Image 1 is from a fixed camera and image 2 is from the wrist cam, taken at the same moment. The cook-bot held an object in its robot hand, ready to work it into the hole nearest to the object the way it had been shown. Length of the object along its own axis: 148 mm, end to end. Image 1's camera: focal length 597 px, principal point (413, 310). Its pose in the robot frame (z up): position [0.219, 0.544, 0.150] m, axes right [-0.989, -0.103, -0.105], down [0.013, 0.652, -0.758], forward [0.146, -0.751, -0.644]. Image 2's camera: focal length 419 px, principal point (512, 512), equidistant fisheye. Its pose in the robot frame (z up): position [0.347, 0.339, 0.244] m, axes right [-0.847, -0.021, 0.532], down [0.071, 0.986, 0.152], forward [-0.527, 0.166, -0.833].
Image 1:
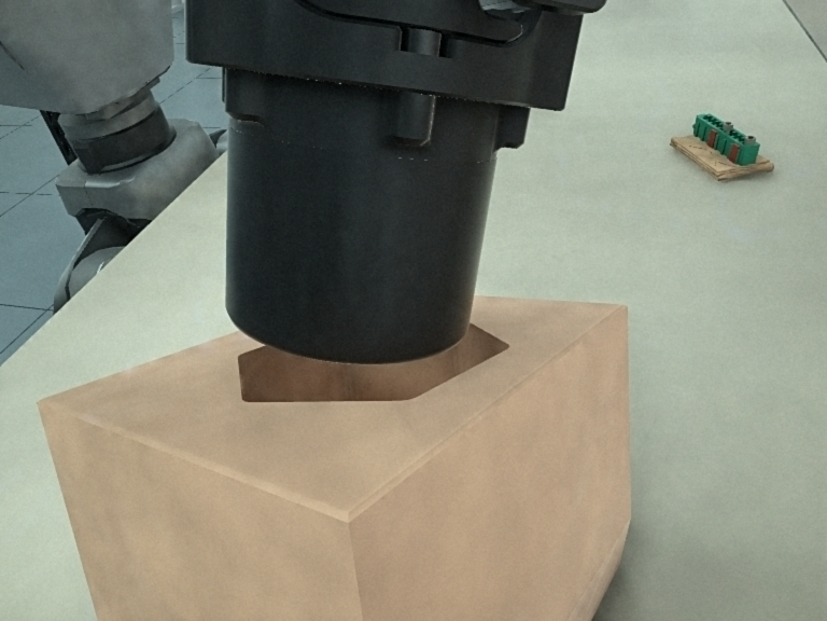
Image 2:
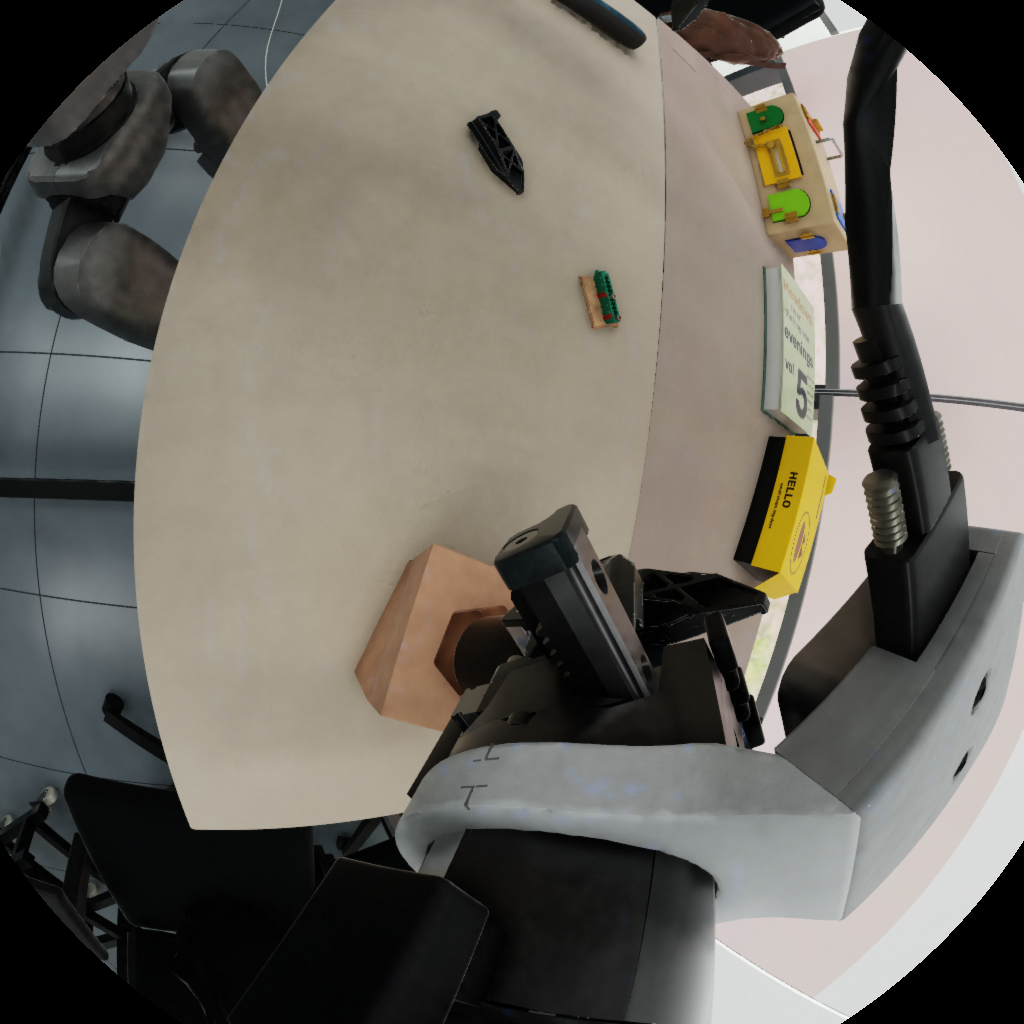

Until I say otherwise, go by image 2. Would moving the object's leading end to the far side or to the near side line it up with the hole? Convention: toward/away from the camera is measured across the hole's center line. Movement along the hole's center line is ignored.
Far side

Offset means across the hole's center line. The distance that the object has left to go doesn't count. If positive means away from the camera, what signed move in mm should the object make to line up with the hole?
+1.0 mm

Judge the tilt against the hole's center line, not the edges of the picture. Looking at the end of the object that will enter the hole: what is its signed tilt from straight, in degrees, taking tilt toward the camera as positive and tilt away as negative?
14°

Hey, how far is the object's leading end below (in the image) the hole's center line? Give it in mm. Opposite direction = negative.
3.5

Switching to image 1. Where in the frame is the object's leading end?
(349, 316)

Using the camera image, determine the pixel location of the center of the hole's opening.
(367, 351)

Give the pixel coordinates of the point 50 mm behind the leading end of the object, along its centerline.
(373, 55)

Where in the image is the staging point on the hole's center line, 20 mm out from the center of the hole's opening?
(355, 259)

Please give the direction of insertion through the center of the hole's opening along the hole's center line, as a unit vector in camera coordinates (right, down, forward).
[0.10, 0.96, 0.25]

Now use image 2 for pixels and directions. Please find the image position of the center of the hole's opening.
(486, 654)

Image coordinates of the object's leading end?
(490, 661)

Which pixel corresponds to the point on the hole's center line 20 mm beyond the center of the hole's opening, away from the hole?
(501, 655)

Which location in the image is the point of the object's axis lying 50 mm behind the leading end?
(559, 665)

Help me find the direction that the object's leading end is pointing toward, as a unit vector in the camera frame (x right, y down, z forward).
[-0.65, 0.23, 0.72]

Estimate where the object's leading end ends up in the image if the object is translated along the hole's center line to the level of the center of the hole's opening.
(484, 660)

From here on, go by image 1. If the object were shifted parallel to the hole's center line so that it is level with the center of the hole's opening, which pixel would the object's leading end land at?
(355, 356)
